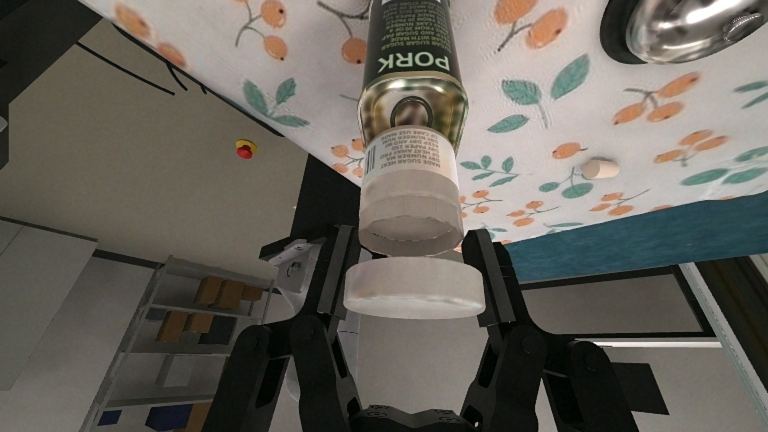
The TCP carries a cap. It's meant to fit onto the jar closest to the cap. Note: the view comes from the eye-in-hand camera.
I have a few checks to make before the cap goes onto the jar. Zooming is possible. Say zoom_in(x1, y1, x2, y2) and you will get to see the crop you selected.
zoom_in(350, 130, 540, 320)
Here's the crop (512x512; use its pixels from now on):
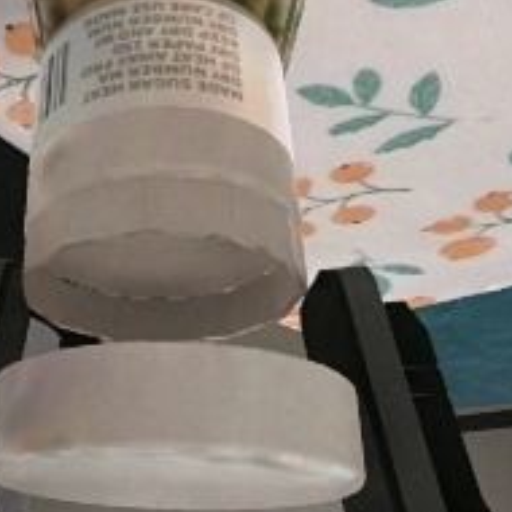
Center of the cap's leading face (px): (167, 399)
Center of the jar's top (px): (161, 297)
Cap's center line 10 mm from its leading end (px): (168, 466)
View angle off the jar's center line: 66.7°
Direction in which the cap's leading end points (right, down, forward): [0.04, -0.88, 0.47]
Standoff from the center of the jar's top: 18.6 mm
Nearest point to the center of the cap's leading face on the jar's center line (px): (163, 405)
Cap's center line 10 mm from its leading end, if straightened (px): (169, 466)
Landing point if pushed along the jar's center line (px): (165, 289)

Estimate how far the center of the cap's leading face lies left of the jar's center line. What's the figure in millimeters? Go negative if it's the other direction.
-0.7

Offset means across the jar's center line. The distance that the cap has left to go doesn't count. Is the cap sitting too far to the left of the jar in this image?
No

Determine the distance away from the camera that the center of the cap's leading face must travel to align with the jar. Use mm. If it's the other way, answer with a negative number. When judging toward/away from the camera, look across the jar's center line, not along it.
3.4

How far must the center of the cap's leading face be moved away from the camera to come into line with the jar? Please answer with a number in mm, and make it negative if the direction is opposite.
3.4

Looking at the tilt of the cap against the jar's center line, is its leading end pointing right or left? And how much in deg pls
Right, 0.8°

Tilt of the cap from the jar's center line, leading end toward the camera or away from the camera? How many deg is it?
Toward, 0.6°
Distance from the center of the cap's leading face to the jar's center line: 3.4 mm
